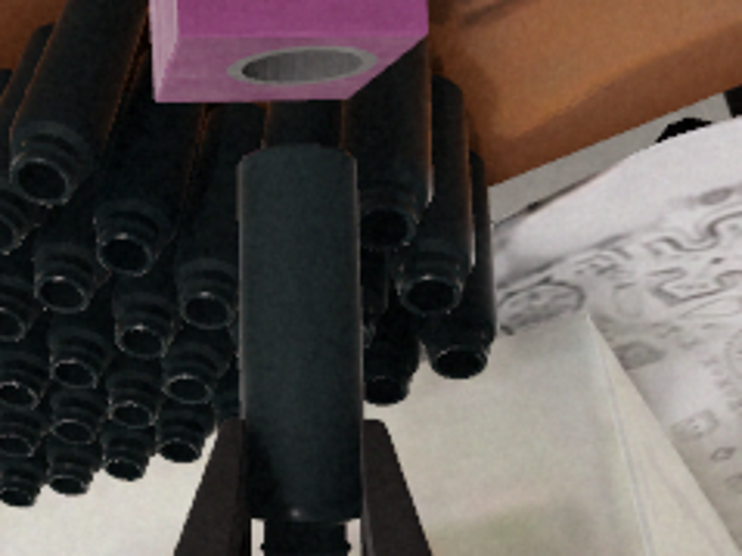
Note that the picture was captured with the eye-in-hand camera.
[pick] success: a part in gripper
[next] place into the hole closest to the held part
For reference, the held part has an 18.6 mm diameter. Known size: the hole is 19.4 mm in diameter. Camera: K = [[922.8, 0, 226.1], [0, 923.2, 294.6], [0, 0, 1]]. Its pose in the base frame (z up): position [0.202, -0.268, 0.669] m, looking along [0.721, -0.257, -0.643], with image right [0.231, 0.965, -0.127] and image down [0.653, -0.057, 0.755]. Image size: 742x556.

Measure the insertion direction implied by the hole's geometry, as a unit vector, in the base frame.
[-0.66, 0.00, -0.75]

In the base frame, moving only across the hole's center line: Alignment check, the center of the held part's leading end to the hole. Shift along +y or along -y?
+y

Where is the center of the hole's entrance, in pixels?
[301, 67]

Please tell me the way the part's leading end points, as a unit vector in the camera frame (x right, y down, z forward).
[-0.01, -0.99, 0.15]

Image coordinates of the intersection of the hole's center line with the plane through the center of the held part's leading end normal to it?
[307, 161]

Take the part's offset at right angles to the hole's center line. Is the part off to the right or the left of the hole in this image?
The left

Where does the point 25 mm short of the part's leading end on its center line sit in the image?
[300, 316]

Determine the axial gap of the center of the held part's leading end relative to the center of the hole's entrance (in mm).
15 mm

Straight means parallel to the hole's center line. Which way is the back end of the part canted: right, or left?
It's canted left.

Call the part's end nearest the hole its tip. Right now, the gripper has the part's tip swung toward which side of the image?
Right

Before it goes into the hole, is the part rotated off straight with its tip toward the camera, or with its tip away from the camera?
It's rotated with its tip away from the camera.

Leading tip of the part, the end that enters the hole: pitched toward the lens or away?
Away

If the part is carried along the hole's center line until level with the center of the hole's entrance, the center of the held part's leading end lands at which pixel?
[291, 64]

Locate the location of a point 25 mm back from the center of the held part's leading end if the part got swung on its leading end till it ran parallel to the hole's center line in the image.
[305, 317]

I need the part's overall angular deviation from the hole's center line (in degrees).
8°
